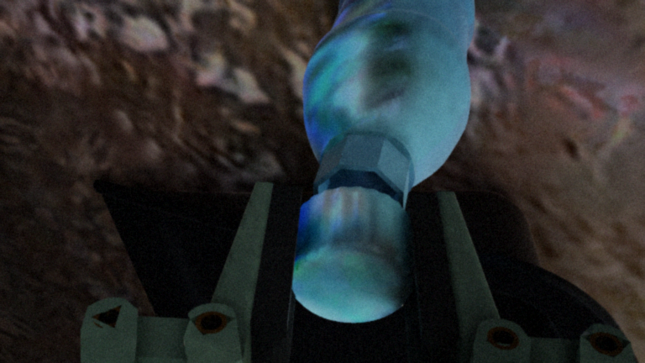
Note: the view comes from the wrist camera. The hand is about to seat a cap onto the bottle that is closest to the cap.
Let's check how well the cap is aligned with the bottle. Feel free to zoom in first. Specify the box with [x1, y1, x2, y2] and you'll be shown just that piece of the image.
[240, 140, 450, 350]
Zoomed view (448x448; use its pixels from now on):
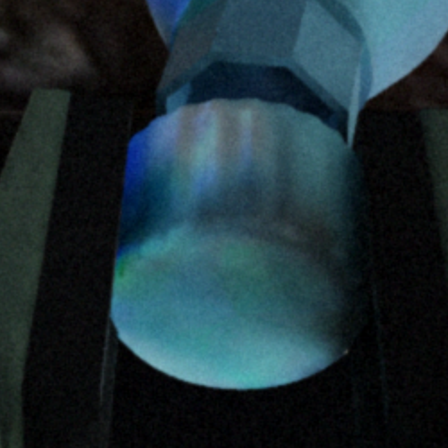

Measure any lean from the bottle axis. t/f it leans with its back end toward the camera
false

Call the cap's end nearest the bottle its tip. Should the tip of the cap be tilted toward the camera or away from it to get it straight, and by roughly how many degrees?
Away from the camera, 7.4°

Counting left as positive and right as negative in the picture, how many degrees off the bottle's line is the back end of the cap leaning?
-10.2°

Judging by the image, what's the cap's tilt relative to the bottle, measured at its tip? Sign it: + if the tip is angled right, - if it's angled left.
-10.2°

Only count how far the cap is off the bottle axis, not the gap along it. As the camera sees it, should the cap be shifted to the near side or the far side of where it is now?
the near side
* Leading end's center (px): (238, 189)
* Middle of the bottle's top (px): (250, 136)
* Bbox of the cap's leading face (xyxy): [110, 95, 366, 272]
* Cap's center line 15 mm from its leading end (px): (236, 282)
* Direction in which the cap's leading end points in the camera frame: [0.04, -0.68, 0.73]
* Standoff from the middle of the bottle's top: 0.0090 m
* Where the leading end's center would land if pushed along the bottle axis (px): (249, 147)
